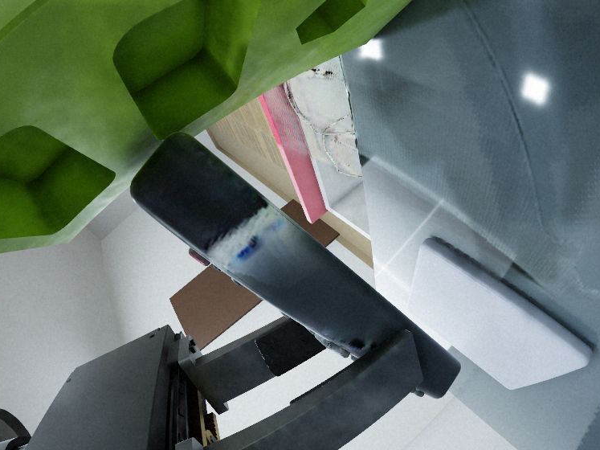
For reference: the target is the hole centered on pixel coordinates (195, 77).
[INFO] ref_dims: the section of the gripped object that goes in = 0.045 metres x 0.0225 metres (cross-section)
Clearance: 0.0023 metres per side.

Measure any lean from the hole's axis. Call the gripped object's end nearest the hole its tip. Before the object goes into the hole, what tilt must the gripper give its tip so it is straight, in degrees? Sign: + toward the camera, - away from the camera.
-5°
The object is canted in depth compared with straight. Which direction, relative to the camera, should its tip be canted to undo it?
Away from the camera
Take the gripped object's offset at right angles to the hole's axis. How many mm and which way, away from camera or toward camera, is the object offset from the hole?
32.0 mm away from the camera.
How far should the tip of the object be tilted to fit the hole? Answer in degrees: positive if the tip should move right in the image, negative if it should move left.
+14°
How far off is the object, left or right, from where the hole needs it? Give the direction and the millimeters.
20.7 mm left
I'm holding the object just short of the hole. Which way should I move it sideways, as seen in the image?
Right.
